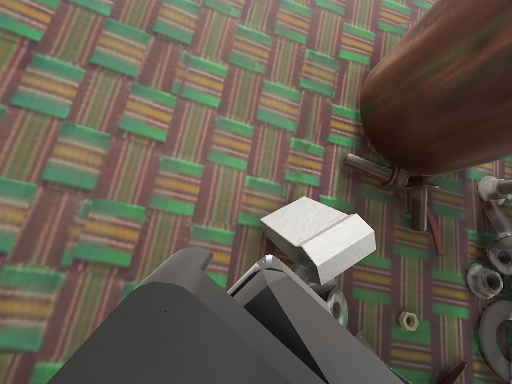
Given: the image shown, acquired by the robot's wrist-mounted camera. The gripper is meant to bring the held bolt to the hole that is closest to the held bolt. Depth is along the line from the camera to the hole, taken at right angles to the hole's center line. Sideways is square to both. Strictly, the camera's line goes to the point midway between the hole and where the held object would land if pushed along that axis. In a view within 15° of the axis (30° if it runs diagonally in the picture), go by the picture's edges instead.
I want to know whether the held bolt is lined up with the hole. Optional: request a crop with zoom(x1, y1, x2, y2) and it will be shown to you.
zoom(270, 220, 370, 320)
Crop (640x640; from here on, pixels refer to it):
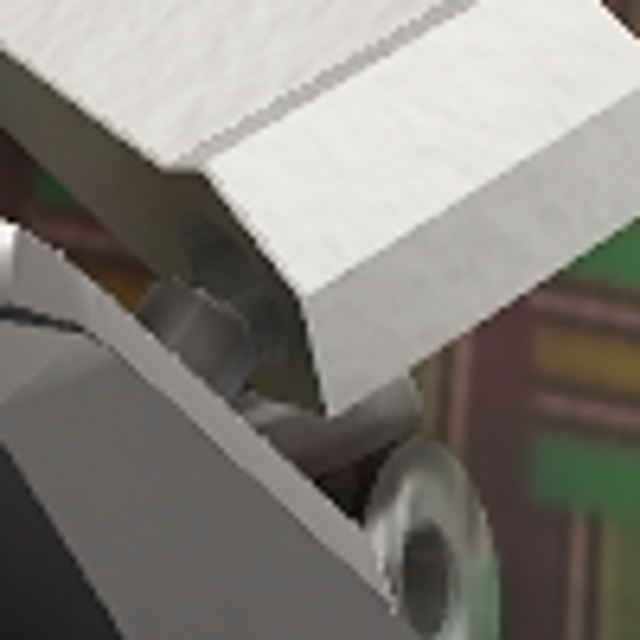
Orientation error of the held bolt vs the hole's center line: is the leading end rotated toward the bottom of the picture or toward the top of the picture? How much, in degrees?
up, 21°
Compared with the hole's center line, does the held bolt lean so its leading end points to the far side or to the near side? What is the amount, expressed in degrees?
far side, 3°
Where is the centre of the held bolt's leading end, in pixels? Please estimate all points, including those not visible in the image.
[210, 313]
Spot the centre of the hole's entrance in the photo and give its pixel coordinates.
[231, 287]
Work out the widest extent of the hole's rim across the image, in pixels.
182 px
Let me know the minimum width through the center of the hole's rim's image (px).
57 px
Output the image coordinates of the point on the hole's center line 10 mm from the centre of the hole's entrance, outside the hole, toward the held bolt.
[131, 348]
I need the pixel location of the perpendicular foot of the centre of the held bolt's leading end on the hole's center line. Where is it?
[209, 300]
